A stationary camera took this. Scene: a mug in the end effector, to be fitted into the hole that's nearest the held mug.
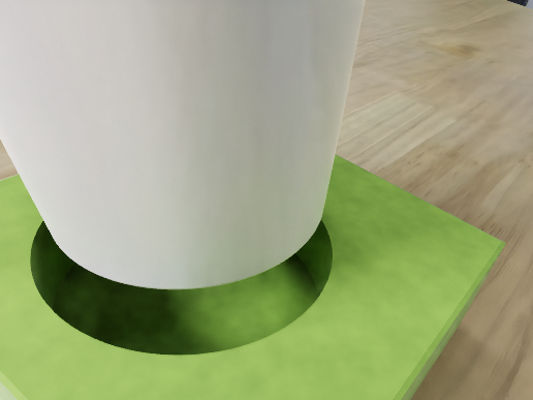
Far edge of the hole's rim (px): [192, 161]
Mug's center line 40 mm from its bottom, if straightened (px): [192, 45]
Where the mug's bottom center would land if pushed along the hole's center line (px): [195, 214]
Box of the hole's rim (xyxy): [30, 161, 331, 355]
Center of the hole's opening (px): [194, 236]
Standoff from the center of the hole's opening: 5.2 mm
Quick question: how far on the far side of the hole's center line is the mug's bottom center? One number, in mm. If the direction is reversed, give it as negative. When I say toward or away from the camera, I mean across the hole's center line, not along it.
+9.3
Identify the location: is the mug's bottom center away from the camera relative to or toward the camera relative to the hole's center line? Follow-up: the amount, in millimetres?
Away, 9.3 mm
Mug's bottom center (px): [195, 199]
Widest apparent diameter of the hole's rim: 301 px
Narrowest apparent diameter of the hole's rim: 194 px
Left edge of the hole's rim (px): [33, 238]
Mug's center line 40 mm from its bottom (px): [176, 43]
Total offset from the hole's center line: 9.3 mm
